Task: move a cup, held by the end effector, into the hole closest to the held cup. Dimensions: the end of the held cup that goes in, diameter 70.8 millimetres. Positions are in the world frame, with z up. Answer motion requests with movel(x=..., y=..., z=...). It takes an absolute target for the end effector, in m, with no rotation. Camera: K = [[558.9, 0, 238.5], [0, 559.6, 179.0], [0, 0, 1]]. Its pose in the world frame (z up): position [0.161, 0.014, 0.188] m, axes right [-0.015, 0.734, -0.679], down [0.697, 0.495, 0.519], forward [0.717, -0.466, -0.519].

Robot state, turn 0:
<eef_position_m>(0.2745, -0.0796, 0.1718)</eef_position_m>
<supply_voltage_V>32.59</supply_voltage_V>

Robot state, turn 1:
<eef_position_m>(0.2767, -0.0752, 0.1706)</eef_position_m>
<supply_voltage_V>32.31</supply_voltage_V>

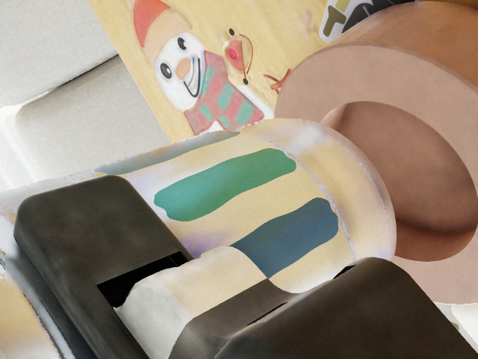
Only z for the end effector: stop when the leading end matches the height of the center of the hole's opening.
movel(x=0.2767, y=-0.0752, z=0.1313)
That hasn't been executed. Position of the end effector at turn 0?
(0.2745, -0.0796, 0.1718)
